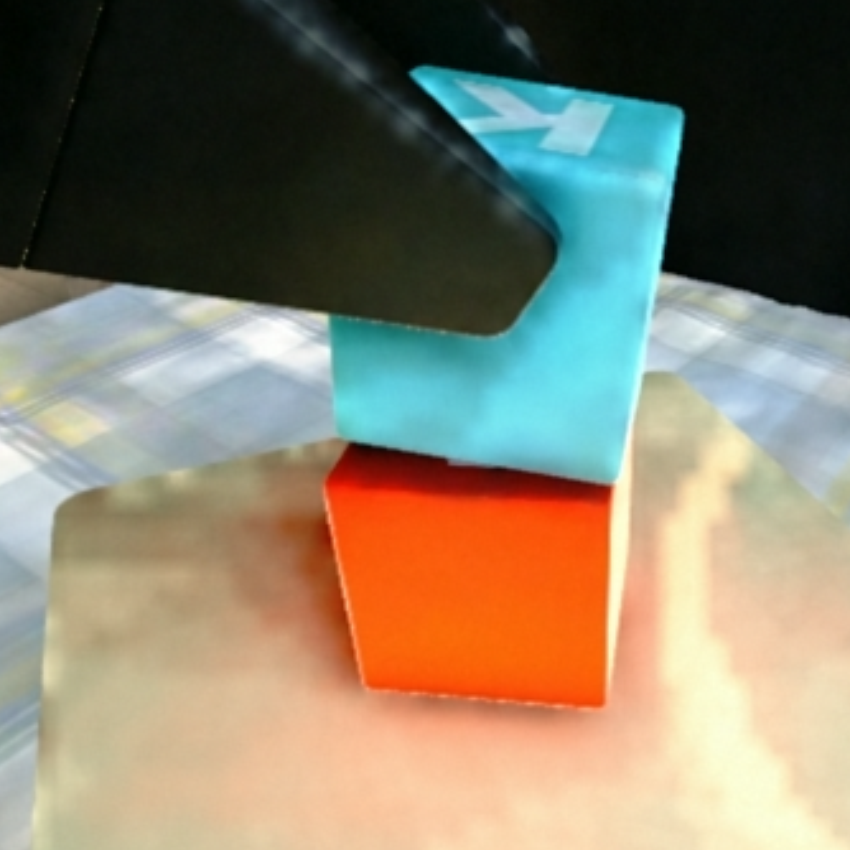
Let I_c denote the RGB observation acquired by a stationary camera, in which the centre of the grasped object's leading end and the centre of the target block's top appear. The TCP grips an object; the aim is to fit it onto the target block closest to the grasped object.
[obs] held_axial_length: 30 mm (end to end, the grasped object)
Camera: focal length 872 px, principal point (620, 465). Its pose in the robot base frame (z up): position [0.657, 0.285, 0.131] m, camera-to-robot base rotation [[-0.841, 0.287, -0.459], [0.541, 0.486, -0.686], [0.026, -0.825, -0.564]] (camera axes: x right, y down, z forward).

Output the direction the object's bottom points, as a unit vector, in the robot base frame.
[0.08, -0.06, -0.99]
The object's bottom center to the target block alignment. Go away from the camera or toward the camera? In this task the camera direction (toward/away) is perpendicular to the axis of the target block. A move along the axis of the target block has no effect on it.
toward
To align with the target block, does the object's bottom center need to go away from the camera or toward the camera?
toward
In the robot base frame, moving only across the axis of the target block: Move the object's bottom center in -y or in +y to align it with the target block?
+y
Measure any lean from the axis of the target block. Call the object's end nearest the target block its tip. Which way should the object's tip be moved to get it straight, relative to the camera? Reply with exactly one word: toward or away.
toward
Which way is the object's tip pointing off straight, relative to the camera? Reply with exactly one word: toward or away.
away
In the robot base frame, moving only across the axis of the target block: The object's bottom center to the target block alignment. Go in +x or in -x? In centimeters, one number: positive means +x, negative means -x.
0.24
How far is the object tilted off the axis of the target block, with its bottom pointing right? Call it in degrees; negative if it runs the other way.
-6
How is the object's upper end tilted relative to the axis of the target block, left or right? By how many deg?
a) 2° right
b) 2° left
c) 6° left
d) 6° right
d
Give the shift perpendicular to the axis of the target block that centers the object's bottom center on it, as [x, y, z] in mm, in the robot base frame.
[2.4, 1.6, 0.0]
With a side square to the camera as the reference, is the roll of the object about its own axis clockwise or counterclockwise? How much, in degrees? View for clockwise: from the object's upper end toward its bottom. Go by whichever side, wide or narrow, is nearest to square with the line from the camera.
11° clockwise
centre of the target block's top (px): (494, 417)
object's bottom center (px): (506, 394)
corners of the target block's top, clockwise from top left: (403, 349), (635, 364), (613, 506), (316, 484)
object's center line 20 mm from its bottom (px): (517, 223)
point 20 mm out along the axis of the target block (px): (483, 244)
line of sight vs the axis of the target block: 59°
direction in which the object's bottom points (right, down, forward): [-0.13, 0.81, 0.57]
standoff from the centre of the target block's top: 0.15 cm
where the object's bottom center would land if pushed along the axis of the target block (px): (507, 405)
